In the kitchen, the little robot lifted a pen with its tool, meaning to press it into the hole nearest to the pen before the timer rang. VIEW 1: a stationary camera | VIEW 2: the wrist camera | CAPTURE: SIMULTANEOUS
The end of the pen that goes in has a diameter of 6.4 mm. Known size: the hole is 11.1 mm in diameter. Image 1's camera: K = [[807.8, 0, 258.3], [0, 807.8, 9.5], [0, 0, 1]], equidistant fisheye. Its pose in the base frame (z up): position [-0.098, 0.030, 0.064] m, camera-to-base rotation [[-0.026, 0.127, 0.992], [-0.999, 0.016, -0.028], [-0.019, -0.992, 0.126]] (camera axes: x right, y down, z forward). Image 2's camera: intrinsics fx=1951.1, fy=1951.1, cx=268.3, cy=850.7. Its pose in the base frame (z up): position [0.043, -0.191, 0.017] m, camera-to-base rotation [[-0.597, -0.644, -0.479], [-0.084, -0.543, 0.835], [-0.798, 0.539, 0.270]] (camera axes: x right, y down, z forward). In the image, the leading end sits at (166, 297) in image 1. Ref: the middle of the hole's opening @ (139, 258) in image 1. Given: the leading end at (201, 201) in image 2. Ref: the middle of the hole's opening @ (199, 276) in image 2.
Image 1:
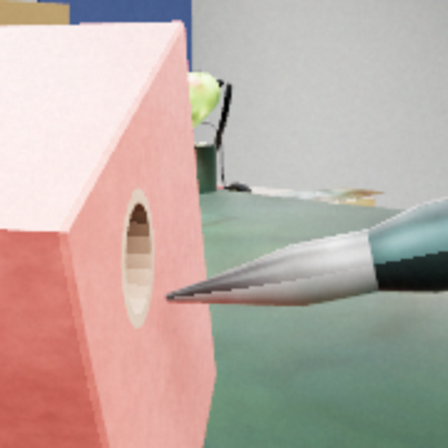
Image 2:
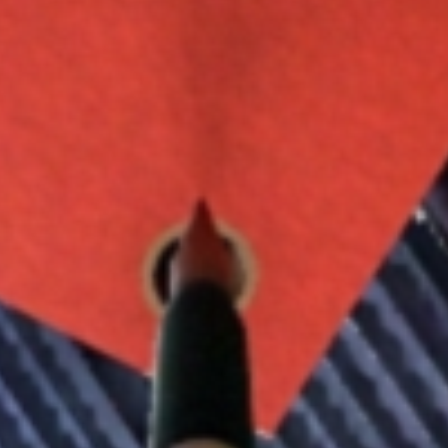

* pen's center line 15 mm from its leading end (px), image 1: (303, 274)
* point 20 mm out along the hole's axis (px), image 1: (343, 258)
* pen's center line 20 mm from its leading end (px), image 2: (202, 294)
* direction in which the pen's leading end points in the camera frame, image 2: [-0.03, -0.73, 0.68]
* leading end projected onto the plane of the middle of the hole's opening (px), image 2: (200, 198)
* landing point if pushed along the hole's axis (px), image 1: (156, 297)

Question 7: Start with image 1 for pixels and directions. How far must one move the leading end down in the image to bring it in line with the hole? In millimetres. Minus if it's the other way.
-4.1

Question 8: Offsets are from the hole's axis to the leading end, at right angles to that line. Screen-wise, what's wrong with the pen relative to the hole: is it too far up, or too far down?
It's too far down on the screen.

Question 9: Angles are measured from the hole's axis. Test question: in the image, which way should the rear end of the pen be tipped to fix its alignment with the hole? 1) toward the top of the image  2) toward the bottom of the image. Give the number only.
2

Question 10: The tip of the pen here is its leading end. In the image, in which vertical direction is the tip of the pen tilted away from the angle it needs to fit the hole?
Down

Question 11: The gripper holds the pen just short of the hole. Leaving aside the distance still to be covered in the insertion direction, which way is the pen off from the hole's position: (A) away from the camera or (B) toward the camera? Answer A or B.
A

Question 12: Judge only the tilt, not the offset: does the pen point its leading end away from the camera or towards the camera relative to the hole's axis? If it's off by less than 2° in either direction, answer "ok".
away

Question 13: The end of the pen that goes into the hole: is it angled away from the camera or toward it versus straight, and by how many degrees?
Away from the camera, 5°
